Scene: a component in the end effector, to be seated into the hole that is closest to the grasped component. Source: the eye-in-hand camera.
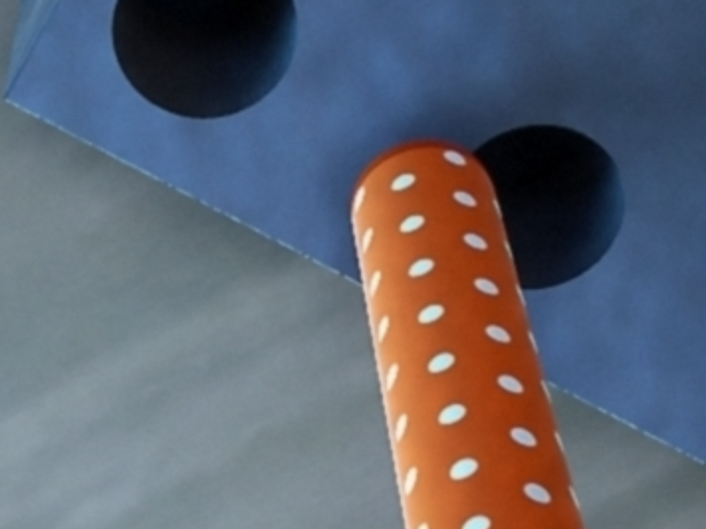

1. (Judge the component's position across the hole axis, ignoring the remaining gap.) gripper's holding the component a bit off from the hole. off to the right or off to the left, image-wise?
to the left
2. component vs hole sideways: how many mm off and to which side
10.8 mm, left
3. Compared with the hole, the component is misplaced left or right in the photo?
Left
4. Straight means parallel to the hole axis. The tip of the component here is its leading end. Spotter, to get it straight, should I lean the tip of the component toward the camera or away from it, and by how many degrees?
Away from the camera, 7.0°
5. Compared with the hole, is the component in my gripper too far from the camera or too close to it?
It's too close to the camera.
